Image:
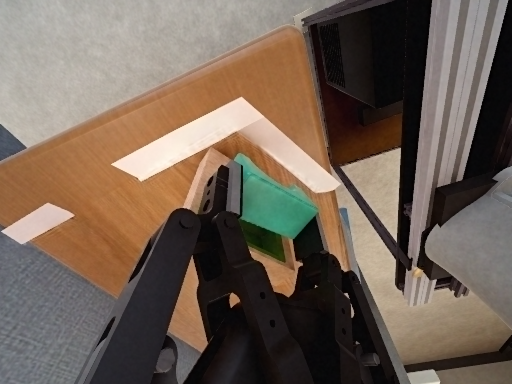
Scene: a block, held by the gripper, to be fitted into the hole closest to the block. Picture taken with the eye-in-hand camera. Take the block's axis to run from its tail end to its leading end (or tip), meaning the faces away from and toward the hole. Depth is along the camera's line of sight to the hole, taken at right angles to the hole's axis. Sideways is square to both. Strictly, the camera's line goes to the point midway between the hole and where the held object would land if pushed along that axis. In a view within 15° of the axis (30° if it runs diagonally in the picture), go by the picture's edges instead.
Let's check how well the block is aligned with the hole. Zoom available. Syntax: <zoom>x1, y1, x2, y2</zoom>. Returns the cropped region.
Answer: <zoom>170, 150, 320, 300</zoom>
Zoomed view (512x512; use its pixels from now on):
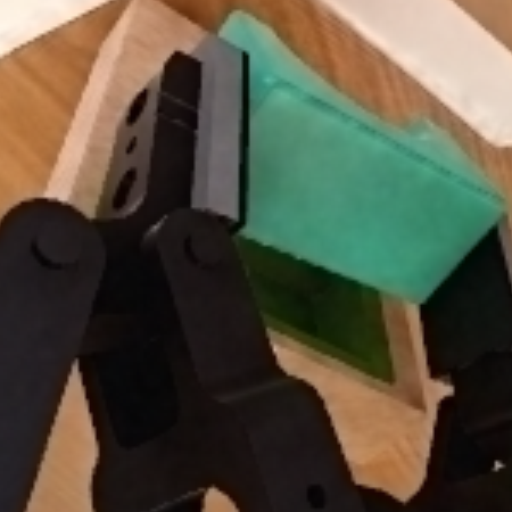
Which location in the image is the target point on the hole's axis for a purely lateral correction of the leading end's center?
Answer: (298, 213)
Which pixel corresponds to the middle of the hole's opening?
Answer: (257, 254)
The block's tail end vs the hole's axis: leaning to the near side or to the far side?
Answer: Far side
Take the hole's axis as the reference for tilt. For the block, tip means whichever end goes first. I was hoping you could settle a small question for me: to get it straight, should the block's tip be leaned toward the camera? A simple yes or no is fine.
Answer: No
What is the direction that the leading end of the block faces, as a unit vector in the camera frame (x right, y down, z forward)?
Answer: [-0.57, 0.76, 0.30]
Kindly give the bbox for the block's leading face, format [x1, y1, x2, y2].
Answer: [154, 124, 421, 310]
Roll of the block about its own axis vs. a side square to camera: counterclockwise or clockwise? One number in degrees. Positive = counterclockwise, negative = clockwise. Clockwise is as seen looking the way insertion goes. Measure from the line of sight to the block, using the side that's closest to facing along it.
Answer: 35
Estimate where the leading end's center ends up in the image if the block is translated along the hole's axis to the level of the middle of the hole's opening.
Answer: (248, 261)
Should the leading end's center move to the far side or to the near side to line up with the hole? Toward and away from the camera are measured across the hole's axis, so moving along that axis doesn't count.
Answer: Far side
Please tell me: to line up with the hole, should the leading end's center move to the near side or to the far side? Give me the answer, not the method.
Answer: Far side
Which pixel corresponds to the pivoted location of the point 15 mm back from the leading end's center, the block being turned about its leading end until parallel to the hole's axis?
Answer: (337, 172)
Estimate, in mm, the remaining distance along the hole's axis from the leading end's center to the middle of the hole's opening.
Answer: 14.8 mm
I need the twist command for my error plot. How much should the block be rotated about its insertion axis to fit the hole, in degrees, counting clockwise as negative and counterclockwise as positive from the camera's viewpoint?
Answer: -9°
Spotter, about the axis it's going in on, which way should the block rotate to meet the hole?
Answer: Clockwise
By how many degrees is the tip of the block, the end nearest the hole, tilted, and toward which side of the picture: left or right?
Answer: 6° to the right
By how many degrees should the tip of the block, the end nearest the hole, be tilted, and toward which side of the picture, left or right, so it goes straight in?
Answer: 6° to the left
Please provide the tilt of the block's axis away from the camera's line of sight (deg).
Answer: 67
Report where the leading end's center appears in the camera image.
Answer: (290, 219)
